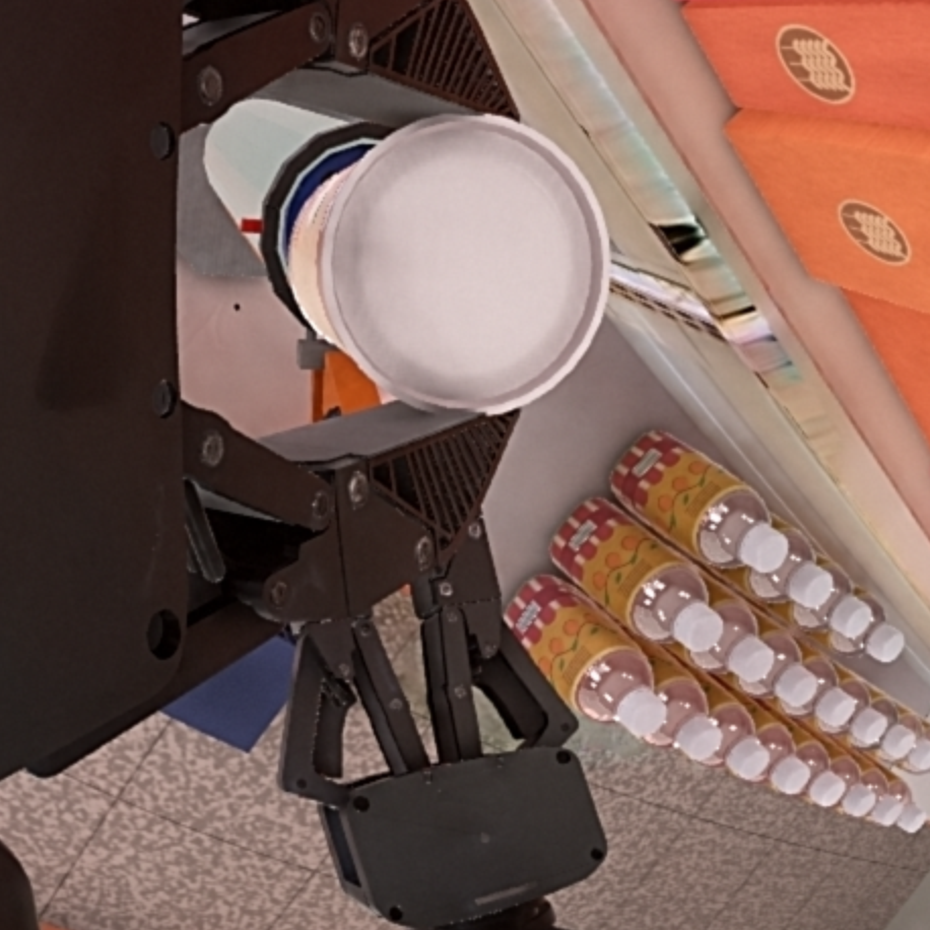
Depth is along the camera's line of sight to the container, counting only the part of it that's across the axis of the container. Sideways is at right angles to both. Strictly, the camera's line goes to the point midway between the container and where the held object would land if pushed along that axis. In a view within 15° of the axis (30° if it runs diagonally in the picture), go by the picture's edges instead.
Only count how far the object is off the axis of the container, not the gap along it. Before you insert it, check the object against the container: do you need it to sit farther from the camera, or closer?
Farther
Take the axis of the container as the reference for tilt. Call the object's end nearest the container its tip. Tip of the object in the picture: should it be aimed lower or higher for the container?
higher
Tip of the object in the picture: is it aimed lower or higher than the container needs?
lower
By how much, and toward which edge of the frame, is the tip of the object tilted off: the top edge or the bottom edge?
6° toward the bottom edge
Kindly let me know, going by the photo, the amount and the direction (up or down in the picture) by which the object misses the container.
Down, 4.1 mm
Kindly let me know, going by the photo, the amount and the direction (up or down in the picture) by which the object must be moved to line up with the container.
Up, 4.1 mm
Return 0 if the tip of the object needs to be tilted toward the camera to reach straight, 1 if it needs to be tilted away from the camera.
0
